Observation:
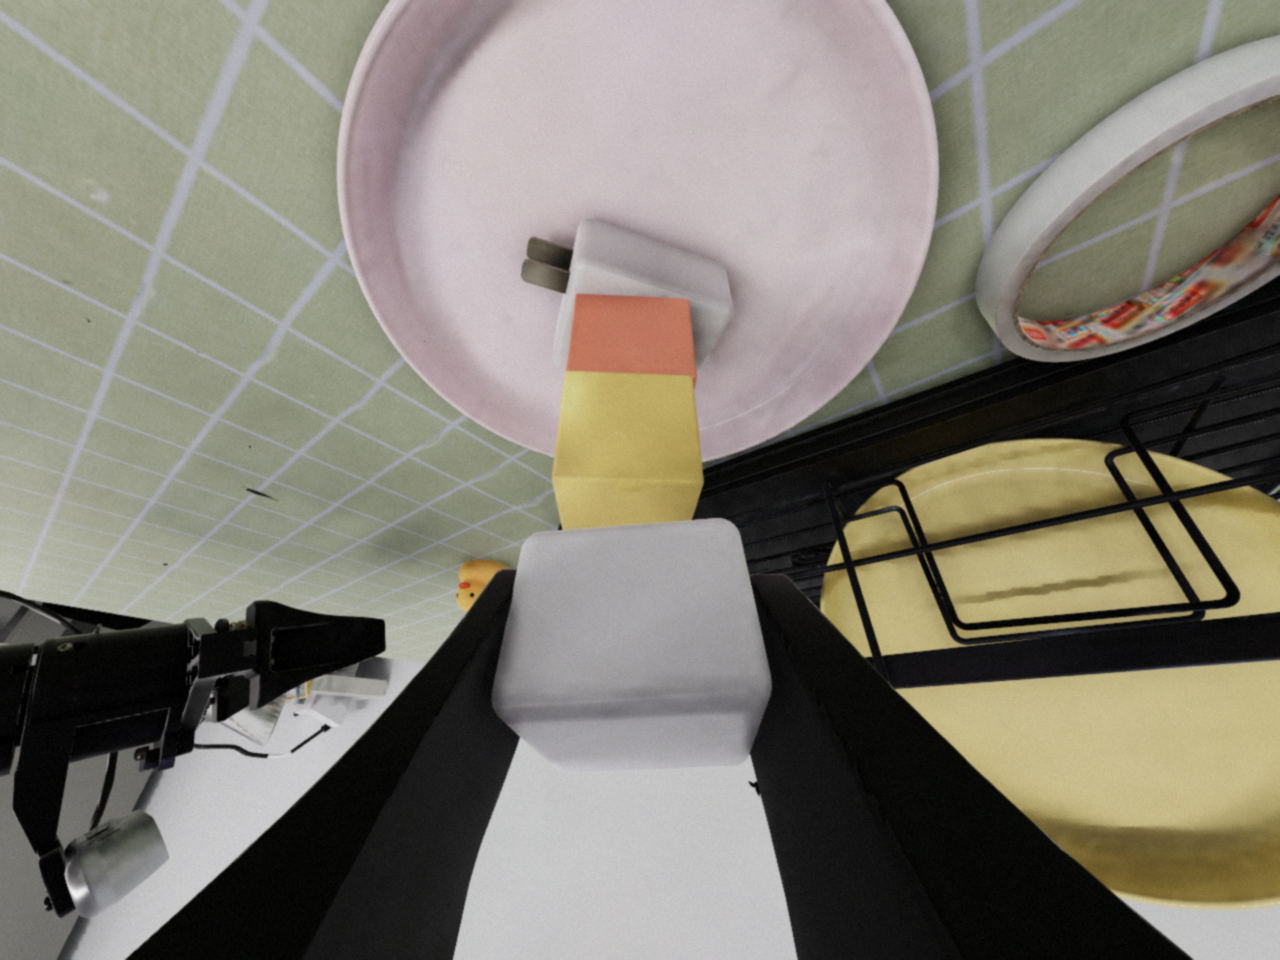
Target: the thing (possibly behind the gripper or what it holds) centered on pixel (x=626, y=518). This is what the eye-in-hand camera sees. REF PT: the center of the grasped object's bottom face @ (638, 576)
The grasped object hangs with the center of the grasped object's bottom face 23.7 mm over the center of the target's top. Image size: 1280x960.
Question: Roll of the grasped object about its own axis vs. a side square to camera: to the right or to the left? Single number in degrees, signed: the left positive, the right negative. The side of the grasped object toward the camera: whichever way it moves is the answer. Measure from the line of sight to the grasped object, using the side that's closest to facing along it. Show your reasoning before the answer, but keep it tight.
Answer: Across its leading end, its midline runs from (550, 582) to (728, 570)
Square to the camera, that would run from (548, 578) to (728, 574)
So it's rolled about 5° to the left
Answer: 5
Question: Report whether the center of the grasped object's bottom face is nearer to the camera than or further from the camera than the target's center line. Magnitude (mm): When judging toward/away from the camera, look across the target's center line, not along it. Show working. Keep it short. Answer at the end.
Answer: Leading end at (638, 576), target at (626, 518)
Gap along the axis ≈ 23.7 mm
Pushed straight on, it lands at (638, 468)
Its miss has a component of 49.8 px nearer to the camera
Scale that way ≈ 2.24 px/mm
Offset = 49.8 / 2.24 = 22.2 mm
Answer: 22.2 mm nearer
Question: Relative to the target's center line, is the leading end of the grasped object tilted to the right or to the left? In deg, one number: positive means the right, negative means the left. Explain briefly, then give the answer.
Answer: Leading end at (638, 576)
20 mm back along its center line: (640, 694)
If it were straight, that would be at (639, 700)
The difference has a component of 1.2 px to the right
At about 6.61 px/mm, that's 1.2 / 6.61 = 0.2 mm
Its tail end leans asin(0.2 / 20) = 1° that way, so its leading end points to the left
Answer: -1
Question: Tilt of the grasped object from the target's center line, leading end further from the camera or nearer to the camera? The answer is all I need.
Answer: further
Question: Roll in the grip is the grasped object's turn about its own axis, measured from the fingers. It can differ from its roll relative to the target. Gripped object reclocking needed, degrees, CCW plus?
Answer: -8°
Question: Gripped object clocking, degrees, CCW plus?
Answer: +8°
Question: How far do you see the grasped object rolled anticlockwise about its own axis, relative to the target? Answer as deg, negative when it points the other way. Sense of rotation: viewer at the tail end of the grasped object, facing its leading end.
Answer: 9
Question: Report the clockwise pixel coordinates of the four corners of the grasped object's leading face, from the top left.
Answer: (523, 525), (734, 509), (724, 614), (569, 623)
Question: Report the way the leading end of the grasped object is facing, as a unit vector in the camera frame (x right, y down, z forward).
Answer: [-0.02, -0.72, 0.69]
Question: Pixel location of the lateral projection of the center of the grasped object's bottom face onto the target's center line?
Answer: (624, 612)
